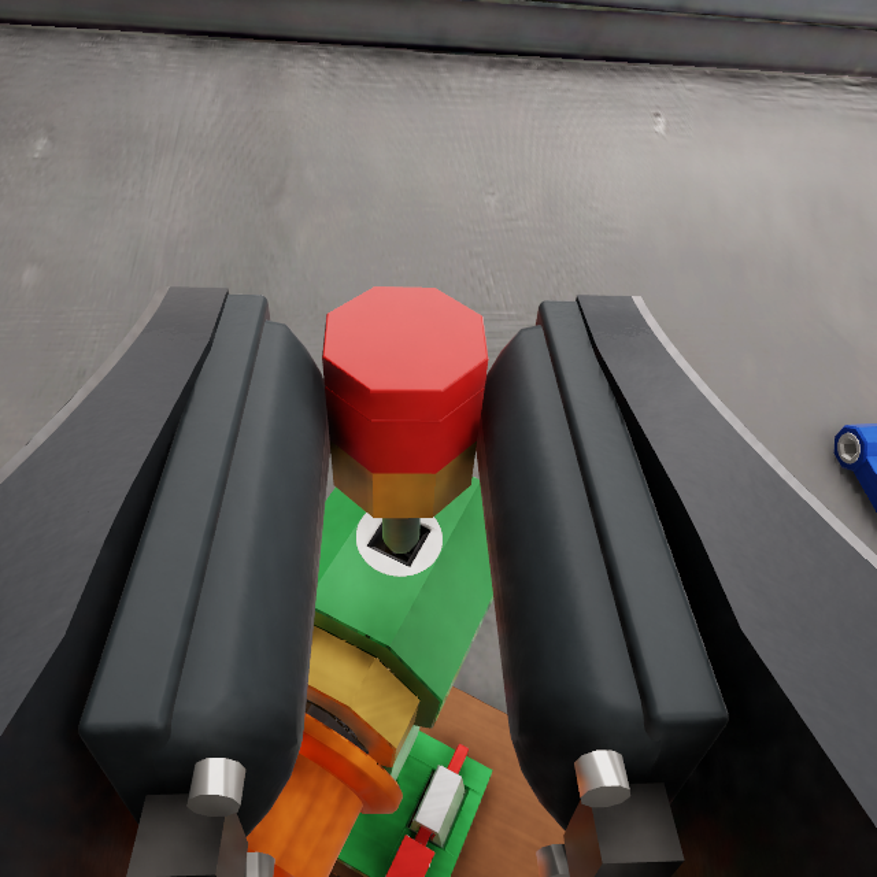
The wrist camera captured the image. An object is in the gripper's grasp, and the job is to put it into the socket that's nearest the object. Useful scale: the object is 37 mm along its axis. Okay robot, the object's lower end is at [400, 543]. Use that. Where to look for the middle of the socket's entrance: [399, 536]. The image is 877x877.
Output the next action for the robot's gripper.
Swing the object's top 4° to the right and 4° nearer to the camera, pivoting on its lower end. Shift the object 0.5 cm further from the camera. Then push it straight in.
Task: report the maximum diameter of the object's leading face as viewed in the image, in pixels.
33 px
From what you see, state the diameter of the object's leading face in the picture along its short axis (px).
28 px
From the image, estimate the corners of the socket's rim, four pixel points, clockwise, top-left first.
[390, 511], [429, 529], [409, 564], [369, 544]
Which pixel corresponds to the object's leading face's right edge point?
[417, 545]
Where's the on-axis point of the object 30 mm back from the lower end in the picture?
[404, 385]
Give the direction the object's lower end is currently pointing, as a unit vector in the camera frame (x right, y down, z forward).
[-0.05, 0.67, 0.74]
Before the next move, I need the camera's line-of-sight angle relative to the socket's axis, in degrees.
30°
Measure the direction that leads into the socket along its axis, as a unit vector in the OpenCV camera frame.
[-0.11, 0.61, 0.78]
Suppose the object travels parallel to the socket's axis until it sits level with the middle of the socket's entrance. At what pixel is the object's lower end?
[397, 569]
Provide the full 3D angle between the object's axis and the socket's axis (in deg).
5°
